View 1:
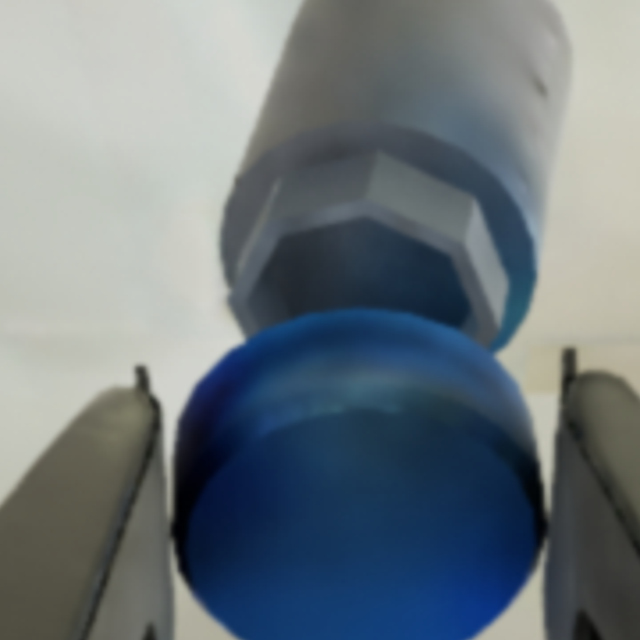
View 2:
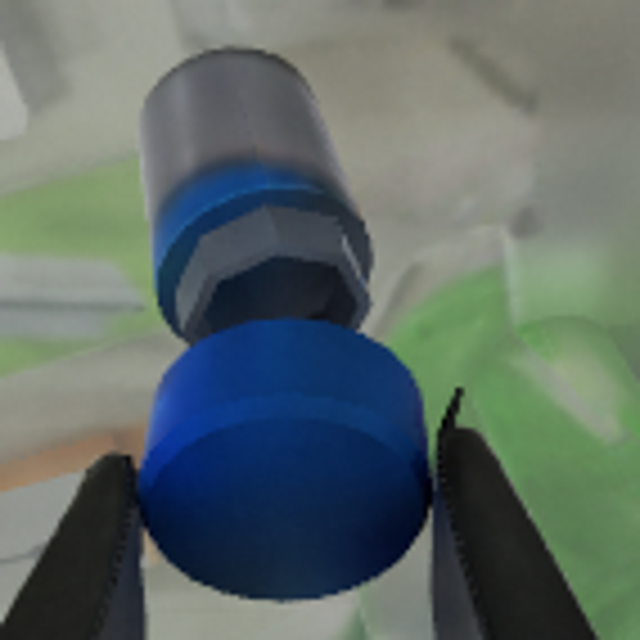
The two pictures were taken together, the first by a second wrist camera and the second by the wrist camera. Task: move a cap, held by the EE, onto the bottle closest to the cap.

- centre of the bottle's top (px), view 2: [278, 319]
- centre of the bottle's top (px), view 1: [362, 315]
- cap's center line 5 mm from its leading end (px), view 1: [357, 501]
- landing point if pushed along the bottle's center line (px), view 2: [261, 309]
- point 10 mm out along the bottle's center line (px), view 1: [340, 395]
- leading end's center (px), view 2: [287, 420]
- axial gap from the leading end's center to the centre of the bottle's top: 14.6 mm
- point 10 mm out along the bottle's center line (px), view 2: [296, 392]
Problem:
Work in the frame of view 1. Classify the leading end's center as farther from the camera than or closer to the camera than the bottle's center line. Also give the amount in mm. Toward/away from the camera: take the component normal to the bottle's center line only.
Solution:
1.4 mm farther
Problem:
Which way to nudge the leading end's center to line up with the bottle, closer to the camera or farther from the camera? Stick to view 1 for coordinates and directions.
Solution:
closer
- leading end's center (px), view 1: [354, 456]
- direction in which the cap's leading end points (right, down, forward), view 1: [-0.04, -0.64, 0.76]
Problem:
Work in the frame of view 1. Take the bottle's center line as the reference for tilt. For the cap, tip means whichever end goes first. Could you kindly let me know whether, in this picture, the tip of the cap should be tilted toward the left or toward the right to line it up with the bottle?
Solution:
The tip should be tilted toward the right.
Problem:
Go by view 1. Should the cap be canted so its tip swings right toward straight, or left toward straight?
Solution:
Right
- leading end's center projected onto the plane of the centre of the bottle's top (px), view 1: [385, 337]
